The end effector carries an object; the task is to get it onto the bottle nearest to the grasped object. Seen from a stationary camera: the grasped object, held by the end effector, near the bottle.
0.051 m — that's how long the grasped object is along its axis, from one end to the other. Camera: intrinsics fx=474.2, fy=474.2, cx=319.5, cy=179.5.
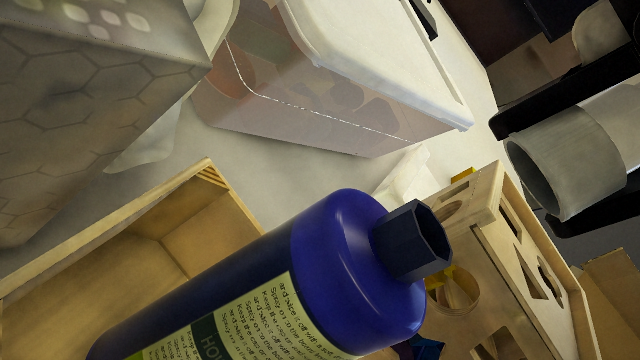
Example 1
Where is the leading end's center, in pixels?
(531, 178)
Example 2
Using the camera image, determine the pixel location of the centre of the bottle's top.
(432, 231)
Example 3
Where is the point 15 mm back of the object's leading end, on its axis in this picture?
(583, 148)
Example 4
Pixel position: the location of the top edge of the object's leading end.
(502, 135)
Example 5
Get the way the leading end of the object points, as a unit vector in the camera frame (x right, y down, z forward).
[-0.85, 0.51, 0.14]
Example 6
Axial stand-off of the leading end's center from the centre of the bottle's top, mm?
31.1 mm
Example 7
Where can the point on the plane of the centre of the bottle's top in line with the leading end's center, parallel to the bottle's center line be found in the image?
(433, 227)
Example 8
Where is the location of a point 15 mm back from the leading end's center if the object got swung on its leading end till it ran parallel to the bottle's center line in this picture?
(587, 149)
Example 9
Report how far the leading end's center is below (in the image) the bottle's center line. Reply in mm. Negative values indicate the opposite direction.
-0.9
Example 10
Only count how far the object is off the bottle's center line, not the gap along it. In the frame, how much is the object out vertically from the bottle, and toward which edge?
0.9 mm, toward the top edge
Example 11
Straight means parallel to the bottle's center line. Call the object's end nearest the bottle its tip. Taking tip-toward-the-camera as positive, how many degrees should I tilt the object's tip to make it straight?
-19 degrees
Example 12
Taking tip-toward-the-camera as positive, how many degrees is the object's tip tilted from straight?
19 degrees
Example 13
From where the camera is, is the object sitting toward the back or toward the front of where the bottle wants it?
back
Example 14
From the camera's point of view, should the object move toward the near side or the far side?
Toward the near side.
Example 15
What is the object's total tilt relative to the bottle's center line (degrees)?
20
